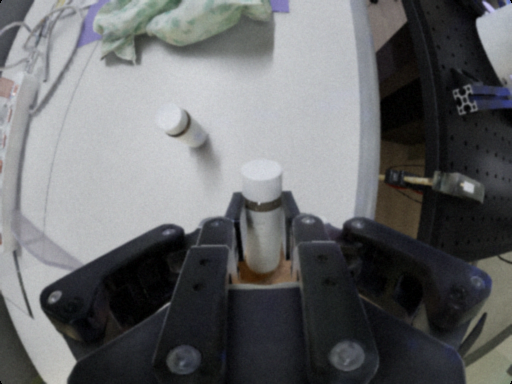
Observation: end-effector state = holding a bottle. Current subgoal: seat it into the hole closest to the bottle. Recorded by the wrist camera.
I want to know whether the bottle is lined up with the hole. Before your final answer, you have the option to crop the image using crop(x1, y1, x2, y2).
crop(170, 130, 370, 330)
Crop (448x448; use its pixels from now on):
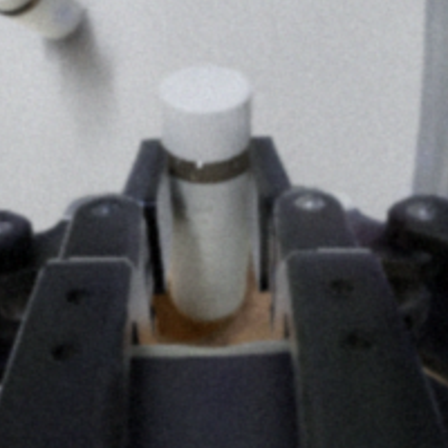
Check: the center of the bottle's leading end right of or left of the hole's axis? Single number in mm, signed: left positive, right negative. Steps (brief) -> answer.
Leading end at (208, 295), hole at (184, 307)
Gap along the axis ≈ 2.0 mm
Pushed straight in, it lands at (207, 299)
Its miss has a component of 22.9 px right
Scale that way ≈ 3.07 px/mm
Offset = 22.9 / 3.07 = 7.5 mm
Answer: -7.5
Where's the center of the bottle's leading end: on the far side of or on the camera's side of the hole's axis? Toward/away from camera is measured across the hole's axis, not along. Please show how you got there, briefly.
Leading end at (208, 295), hole at (184, 307)
Gap along the axis ≈ 2.0 mm
Pushed straight in, it lands at (207, 299)
Its miss has a component of 8.9 px away from the camera
Scale that way ≈ 2.3 px/mm
Offset = 8.9 / 2.3 = 3.9 mm
Answer: far side
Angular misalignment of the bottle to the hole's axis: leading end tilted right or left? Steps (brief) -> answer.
Leading end at (208, 295)
50 mm back along its center line: (206, 180)
If it were straight, that would be at (213, 169)
The difference has a component of 7.1 px left
At about 3.85 px/mm, that's 7.1 / 3.85 = 1.8 mm
Its back end leans asin(1.8 / 50) = 2° that way, so its leading end points right
Answer: right
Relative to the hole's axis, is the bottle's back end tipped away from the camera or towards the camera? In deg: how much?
towards, 5 degrees
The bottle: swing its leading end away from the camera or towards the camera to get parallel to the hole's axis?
towards
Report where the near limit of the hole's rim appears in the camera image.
(183, 340)
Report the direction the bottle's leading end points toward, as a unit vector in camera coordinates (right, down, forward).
[0.03, 0.81, 0.59]
